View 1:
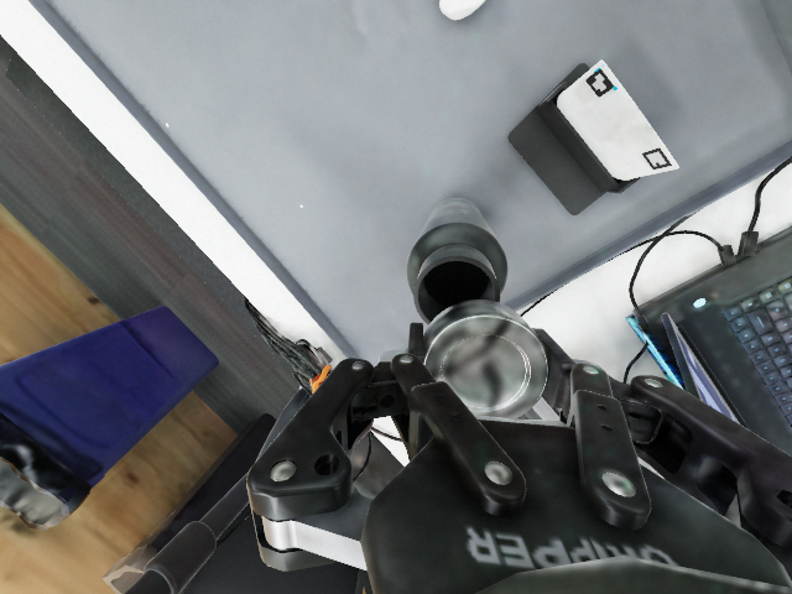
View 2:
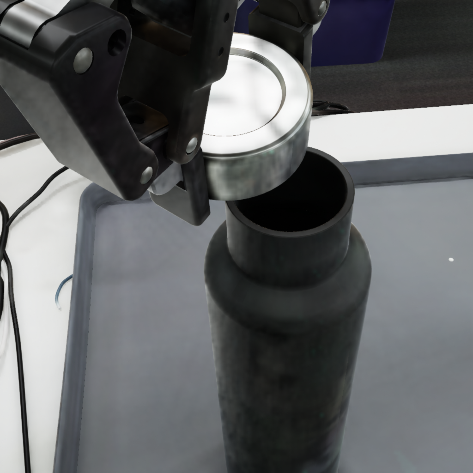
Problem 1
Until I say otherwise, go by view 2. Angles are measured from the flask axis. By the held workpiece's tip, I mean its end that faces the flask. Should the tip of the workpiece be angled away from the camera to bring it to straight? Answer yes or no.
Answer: no

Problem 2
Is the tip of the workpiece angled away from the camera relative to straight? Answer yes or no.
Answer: yes

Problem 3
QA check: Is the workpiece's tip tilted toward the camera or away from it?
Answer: The tip is tilted 8° away from the camera.

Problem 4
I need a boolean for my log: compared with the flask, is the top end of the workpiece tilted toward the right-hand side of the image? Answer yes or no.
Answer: yes

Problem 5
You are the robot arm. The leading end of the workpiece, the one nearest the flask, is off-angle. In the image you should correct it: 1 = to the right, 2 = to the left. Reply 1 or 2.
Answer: 1

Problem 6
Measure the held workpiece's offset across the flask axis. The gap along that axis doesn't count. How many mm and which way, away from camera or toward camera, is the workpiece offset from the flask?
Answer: 1 mm away from the camera.

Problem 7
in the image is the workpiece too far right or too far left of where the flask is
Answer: too far left

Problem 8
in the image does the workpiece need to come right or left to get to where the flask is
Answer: right

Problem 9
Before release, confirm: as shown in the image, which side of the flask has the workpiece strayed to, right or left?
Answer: Left
